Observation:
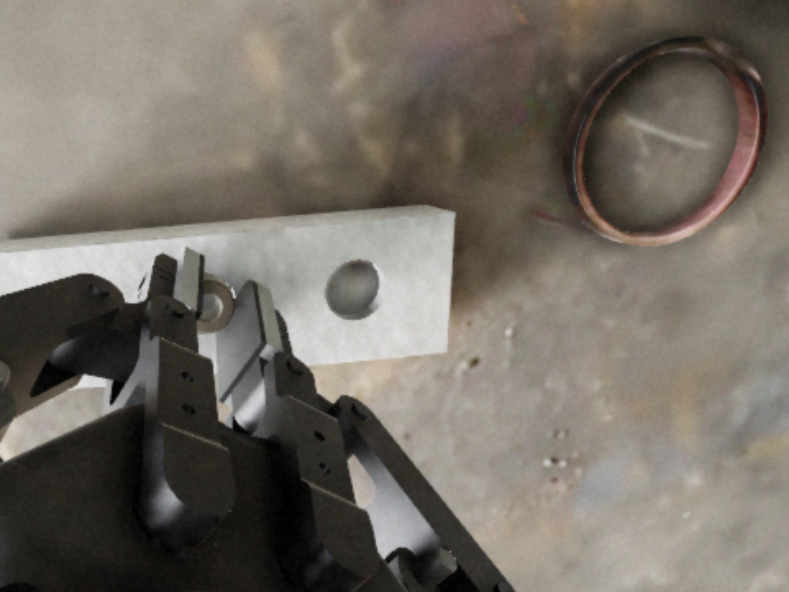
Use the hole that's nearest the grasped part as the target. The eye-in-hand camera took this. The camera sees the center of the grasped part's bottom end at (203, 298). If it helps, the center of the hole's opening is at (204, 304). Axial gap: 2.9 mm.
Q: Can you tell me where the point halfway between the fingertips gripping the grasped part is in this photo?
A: (210, 302)
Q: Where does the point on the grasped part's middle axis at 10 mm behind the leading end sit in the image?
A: (207, 307)
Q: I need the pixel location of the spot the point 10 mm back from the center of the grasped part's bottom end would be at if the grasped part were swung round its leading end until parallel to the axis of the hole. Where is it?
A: (206, 306)
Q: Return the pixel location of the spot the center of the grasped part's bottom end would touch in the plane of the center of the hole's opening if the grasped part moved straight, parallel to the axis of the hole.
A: (202, 295)
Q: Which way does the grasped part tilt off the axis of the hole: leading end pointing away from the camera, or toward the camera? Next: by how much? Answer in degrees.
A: toward, 1 degree
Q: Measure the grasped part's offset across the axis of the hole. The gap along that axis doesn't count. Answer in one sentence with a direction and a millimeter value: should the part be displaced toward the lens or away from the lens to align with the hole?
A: It should be displaced 2.9 mm away from the lens.
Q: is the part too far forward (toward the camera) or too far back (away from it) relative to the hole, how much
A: too far forward, 2.9 mm
